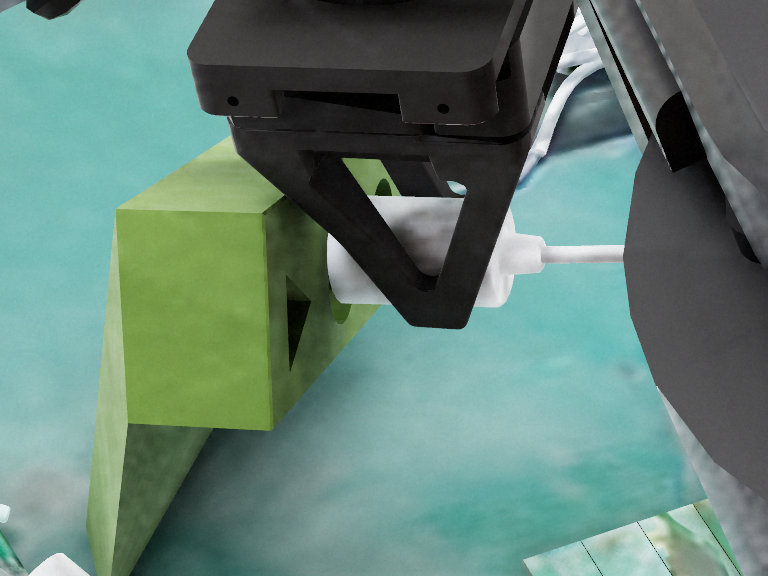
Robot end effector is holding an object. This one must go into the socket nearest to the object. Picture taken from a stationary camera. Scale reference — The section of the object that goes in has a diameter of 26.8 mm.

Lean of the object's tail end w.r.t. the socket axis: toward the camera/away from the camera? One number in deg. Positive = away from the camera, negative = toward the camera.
-4
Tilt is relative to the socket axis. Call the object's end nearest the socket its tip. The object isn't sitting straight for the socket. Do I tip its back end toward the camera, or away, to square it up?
Away
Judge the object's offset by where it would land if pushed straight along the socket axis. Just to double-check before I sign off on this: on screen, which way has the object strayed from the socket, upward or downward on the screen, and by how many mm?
Upward, 5 mm
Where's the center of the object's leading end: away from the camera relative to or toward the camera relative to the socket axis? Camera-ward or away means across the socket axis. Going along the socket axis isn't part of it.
Toward
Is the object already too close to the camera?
Yes
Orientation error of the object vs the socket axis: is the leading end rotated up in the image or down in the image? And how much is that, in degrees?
0 degrees
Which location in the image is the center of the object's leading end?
[344, 249]
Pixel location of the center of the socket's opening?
[342, 269]
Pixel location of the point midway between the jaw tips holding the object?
[451, 286]
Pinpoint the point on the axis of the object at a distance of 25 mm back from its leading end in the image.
[441, 251]
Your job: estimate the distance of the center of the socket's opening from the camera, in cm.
54.0 cm
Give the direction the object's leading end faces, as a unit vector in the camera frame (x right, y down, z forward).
[-0.95, -0.03, 0.30]
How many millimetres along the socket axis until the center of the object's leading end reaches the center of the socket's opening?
2 mm
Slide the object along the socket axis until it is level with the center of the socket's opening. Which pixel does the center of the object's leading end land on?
[336, 249]
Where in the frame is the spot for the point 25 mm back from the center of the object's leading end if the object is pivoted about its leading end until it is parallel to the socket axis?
[443, 252]
